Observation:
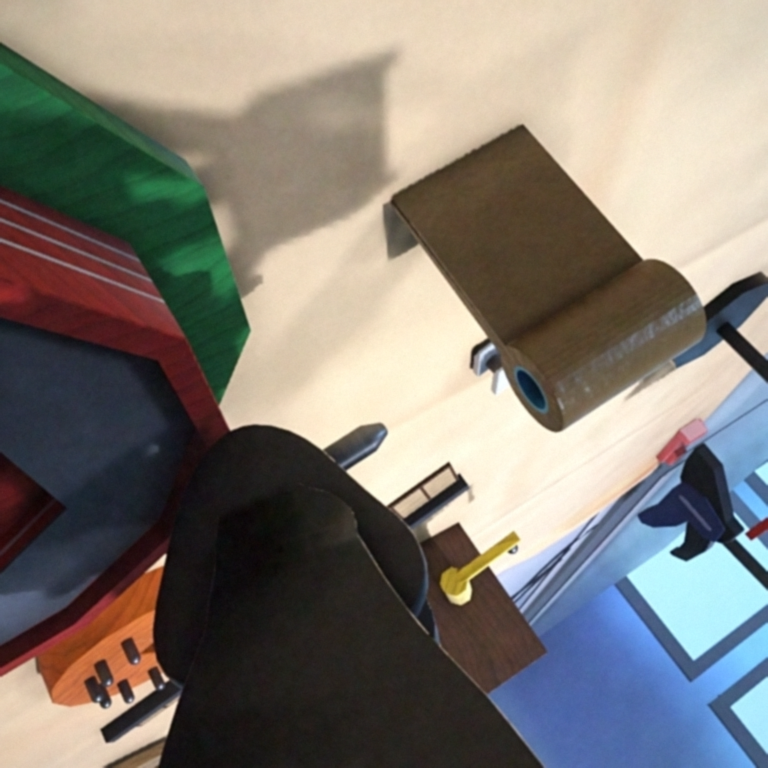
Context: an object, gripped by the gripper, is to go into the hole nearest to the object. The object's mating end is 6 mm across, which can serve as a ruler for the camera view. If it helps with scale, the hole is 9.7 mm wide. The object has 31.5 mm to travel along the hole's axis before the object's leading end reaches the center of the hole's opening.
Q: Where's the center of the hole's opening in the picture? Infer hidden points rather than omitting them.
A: (530, 389)
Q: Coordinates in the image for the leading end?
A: (385, 427)
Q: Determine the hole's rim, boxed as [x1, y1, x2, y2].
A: [516, 370, 545, 409]
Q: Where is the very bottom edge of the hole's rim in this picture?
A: (543, 409)
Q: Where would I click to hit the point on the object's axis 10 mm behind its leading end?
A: (342, 455)
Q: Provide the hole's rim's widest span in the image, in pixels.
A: 46 px
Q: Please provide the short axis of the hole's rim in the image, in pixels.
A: 16 px
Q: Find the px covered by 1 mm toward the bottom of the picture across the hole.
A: 4.8
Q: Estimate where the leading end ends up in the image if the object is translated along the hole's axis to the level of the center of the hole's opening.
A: (514, 347)
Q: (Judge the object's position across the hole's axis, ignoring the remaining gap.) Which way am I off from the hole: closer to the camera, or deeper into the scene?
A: Closer to the camera.
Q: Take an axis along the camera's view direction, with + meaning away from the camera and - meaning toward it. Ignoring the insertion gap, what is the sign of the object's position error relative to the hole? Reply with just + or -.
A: -
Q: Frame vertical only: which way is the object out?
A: Toward the top
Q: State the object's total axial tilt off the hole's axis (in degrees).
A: 2°
